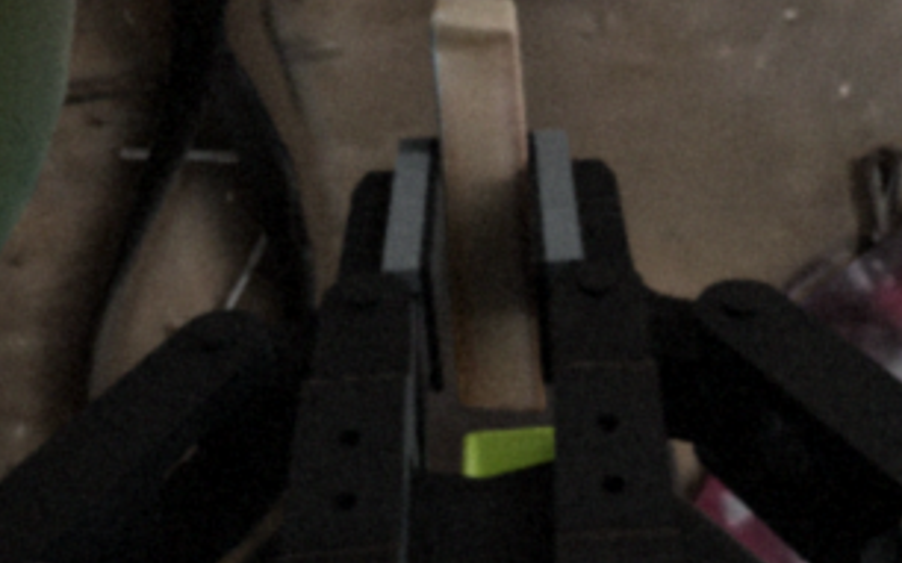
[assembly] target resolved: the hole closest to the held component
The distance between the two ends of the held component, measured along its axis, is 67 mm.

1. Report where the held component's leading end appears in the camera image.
(503, 387)

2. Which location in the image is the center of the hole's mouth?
(523, 470)

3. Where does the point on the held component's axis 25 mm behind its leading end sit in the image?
(495, 253)

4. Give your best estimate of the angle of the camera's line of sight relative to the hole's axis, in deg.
57

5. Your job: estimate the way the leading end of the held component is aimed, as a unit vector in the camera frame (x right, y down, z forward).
[0.04, 0.95, 0.32]

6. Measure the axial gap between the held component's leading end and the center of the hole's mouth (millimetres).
16

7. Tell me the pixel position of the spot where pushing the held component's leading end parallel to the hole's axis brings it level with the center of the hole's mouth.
(517, 466)

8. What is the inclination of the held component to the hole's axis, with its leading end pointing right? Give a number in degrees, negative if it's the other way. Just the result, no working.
-6

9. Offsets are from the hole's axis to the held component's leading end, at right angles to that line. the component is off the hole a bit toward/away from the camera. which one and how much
away, 2 mm

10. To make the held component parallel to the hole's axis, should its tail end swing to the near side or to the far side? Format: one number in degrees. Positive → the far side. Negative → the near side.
+1
